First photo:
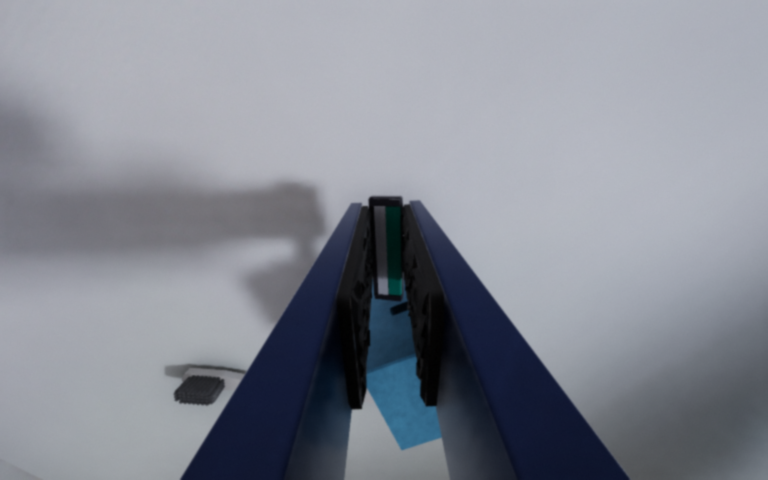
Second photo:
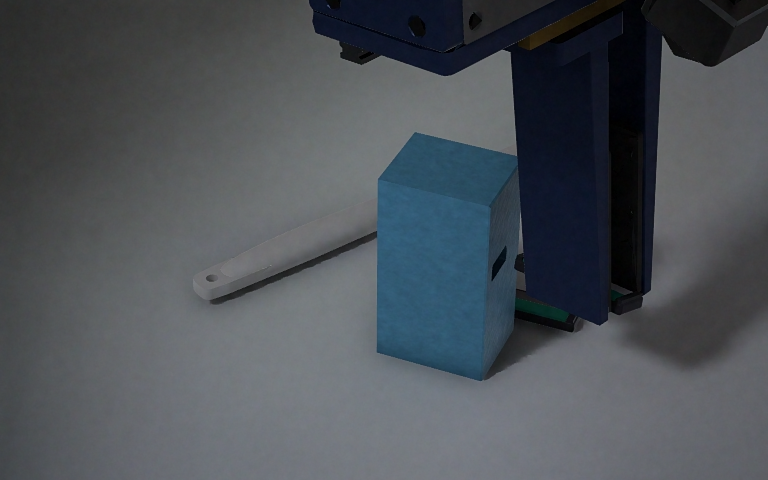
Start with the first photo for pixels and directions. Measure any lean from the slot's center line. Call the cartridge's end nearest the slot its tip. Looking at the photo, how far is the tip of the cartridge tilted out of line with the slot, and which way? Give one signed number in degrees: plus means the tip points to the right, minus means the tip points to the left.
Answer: -19.1°
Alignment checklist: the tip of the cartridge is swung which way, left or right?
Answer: left
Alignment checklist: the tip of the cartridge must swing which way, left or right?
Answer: right
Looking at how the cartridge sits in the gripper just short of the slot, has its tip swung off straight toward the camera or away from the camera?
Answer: Its tip has swung 8.3° away from the camera.
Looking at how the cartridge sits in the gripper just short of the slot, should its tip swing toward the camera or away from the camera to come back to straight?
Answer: Its tip should swing 8.3° toward the camera.
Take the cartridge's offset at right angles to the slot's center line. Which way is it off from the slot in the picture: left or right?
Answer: Left
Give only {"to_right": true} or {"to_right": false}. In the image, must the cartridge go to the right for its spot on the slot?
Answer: {"to_right": true}
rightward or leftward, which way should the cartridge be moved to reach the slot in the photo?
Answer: rightward
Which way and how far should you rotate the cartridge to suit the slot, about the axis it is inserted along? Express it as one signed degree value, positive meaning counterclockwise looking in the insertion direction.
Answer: +15.8°
